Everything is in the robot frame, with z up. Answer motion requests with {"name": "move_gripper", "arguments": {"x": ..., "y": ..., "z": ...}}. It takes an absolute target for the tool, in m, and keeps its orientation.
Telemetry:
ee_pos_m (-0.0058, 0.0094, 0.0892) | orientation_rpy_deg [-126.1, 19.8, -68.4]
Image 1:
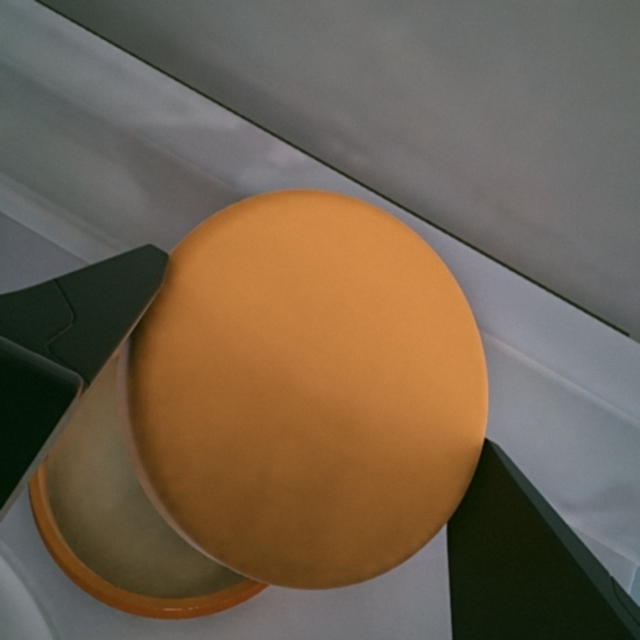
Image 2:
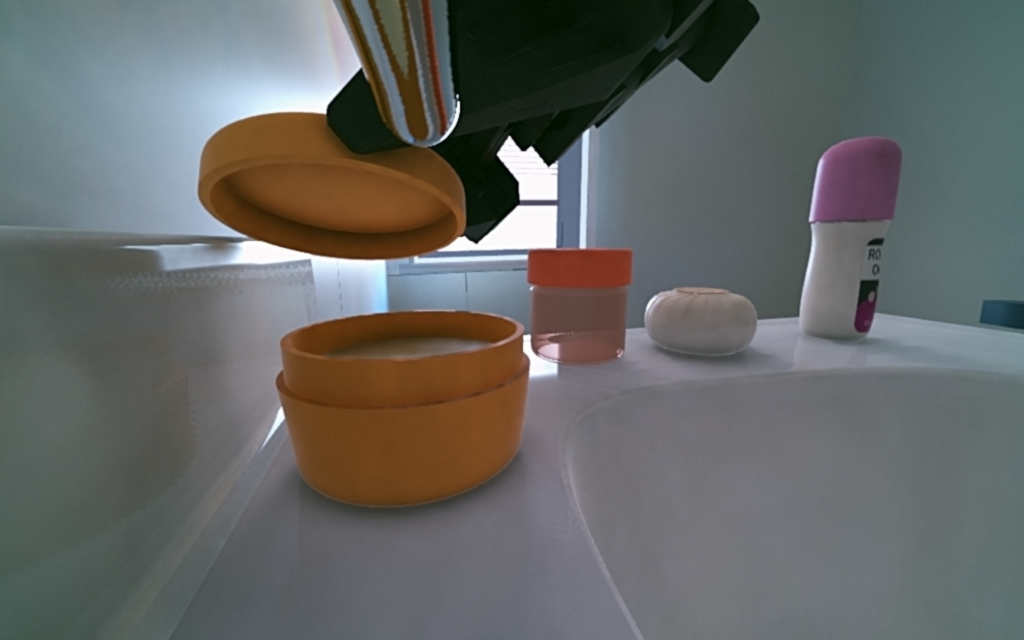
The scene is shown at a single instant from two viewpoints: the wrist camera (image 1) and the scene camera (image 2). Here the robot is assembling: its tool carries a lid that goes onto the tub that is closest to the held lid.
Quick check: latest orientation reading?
[-126.1, 19.8, -68.4]
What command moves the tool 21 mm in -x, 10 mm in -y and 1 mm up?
{"name": "move_gripper", "arguments": {"x": -0.0268, "y": -0.0006, "z": 0.0902}}
